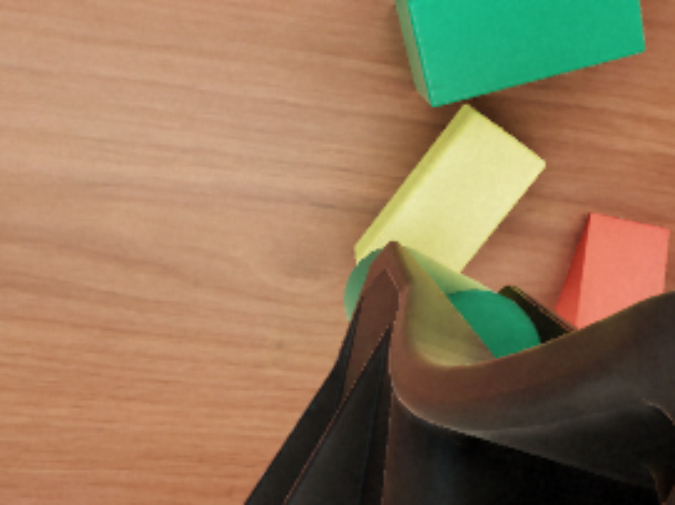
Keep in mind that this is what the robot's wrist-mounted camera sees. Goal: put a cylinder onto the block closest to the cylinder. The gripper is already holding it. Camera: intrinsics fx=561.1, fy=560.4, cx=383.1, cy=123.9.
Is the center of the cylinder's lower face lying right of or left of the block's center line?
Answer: left
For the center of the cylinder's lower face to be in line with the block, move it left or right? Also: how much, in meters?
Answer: right, 0.024 m
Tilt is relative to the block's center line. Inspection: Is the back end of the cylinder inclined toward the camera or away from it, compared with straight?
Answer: The back end is inclined 12° toward the camera.
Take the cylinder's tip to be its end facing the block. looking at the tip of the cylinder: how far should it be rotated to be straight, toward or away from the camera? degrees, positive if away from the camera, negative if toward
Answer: -12°
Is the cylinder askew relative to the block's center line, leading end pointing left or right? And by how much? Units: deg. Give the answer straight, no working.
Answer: left, 13 degrees
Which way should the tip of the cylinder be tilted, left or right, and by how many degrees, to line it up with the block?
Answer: Right, 13 degrees
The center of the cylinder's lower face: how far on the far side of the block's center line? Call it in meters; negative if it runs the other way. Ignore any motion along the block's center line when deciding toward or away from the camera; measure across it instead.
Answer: 0.013
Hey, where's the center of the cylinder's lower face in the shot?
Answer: x=393, y=295
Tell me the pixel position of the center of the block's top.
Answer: x=451, y=216
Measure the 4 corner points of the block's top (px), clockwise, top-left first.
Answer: x=476, y=110, x=549, y=164, x=428, y=314, x=354, y=267
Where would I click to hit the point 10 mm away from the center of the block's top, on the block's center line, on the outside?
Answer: x=458, y=230
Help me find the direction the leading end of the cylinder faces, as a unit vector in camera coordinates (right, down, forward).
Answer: [-0.23, 0.04, 0.97]
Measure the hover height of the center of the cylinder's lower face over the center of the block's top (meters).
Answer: 0.009 m
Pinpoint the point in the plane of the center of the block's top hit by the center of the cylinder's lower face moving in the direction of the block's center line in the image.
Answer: x=390, y=279
